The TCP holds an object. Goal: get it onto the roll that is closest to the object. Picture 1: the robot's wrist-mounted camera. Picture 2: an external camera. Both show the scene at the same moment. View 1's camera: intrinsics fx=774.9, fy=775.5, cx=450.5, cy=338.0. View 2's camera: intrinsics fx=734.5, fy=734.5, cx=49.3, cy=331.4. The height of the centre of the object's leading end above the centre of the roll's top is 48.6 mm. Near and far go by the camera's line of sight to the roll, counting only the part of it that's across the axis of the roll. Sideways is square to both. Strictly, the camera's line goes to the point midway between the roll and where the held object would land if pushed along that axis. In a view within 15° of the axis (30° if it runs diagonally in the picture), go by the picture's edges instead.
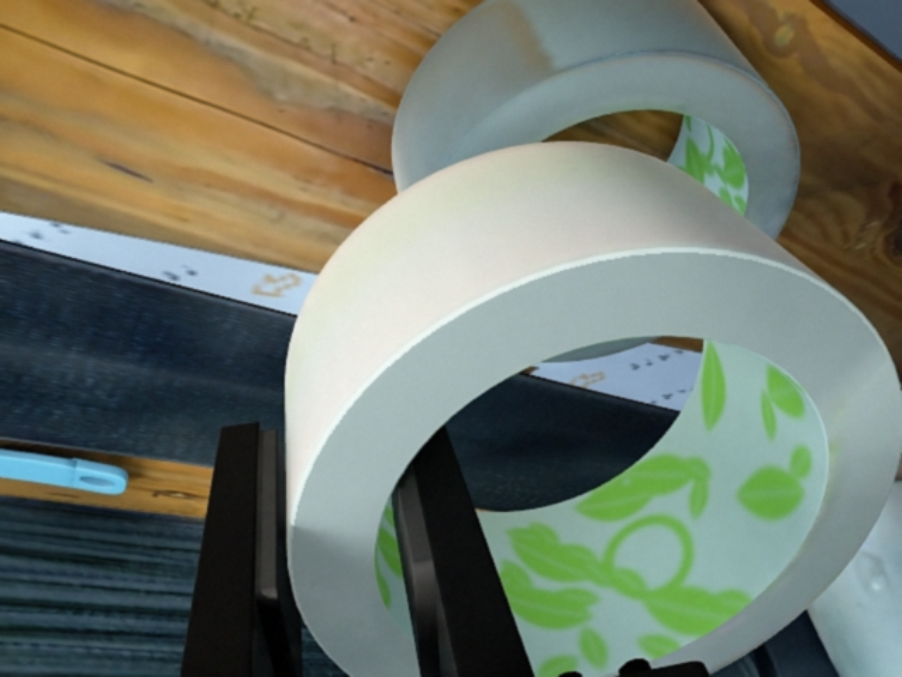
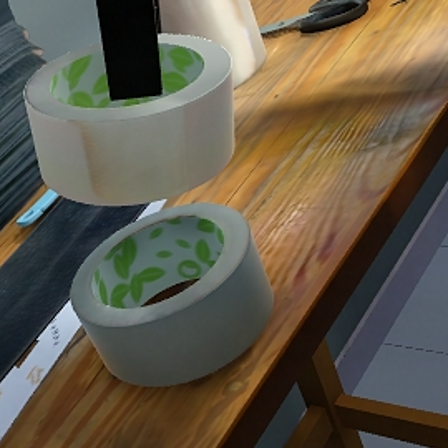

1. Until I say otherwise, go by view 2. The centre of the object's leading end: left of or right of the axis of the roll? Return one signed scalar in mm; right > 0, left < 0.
14.6
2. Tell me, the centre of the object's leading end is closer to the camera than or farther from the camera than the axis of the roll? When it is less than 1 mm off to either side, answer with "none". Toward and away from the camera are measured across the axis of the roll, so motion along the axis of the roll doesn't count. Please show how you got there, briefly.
View 2: leading end at [135, 154], roll at [155, 260]
View 1: leading end at [533, 379], roll at [606, 236]
Let g be the gap along the axis, d the offset away from view 2's camera, and s the offset to the right in view 2
s ≈ 14.6 mm
In view 2 it looks 56.8 mm out along the axis: 0.85 g + 0.52 d - 0.01 s = 56.8
In view 1 it looks -26.3 mm across the axis (right is positive): -0.98 d + 0.19 s = -26.3
Solving: g = 48.8 mm, d = 29.7 mm
So: farther
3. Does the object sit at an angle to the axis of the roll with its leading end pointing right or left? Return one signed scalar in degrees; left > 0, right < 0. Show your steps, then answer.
Leading end at [135, 154]
30 mm back along its center line: [129, 102]
If it were straight, that would be at [113, 106]
The difference has a component of 16.2 px right
At about 1.97 px/mm, that's 16.2 / 1.97 = 8.2 mm
Its tail end leans asin(8.2 / 30) = 16° that way, so its leading end points left
So: 16
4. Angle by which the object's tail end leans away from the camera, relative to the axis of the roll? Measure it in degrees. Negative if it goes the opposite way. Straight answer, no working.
-5
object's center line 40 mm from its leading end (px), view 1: [595, 510]
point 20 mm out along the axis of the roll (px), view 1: [630, 289]
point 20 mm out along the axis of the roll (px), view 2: [141, 232]
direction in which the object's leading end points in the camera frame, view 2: [0.18, 0.75, 0.64]
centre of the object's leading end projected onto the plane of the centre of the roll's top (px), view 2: [167, 225]
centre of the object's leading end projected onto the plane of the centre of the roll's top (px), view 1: [488, 232]
